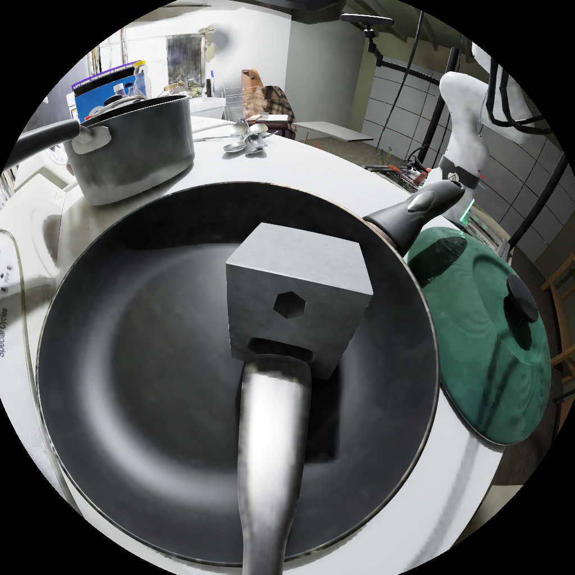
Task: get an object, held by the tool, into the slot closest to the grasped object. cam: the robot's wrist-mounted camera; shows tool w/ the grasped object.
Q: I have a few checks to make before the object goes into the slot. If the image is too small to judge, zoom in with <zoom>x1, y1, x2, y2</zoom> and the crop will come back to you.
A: <zoom>150, 285, 440, 575</zoom>
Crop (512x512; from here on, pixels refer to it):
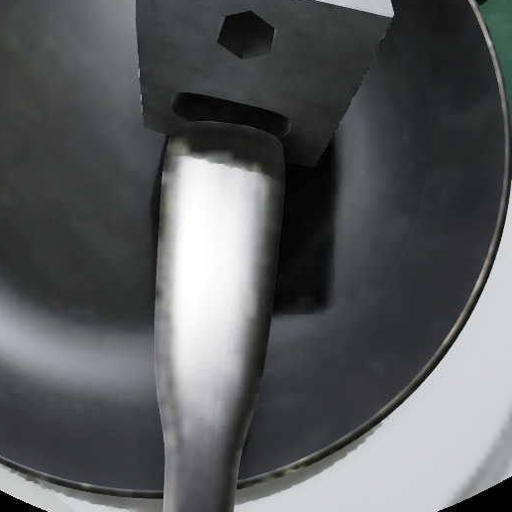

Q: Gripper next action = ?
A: Swing the object's back end 7° left and 6° to the far side, pivoting on its leading end. Move the object 0.0023 m to the near side. Then push it straight in.
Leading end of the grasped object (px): (228, 126)
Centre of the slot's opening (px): (229, 117)
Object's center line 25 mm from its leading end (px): (219, 235)
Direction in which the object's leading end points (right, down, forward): [0.03, -0.50, 0.87]

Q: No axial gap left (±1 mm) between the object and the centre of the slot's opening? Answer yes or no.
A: Yes
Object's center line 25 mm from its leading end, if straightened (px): (199, 237)
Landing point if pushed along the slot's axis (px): (228, 124)
